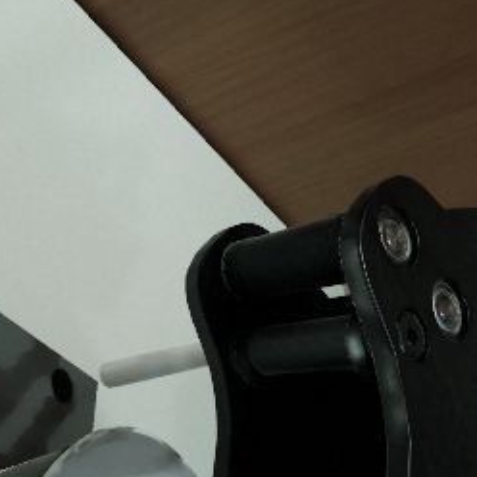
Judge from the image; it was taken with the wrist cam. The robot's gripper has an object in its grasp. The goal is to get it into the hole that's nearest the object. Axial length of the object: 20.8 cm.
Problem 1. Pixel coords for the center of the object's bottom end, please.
(108, 375)
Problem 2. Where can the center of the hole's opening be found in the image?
(62, 385)
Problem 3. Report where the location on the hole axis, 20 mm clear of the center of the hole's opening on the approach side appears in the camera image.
(113, 373)
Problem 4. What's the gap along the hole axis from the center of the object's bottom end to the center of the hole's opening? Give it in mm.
21 mm
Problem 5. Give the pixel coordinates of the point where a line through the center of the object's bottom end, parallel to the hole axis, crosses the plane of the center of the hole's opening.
(51, 388)
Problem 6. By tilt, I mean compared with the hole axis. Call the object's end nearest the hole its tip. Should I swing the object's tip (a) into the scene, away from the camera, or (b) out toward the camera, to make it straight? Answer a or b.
b
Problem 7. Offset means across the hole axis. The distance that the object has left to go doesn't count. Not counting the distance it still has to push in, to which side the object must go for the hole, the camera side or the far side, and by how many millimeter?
To the far side, 5 mm.
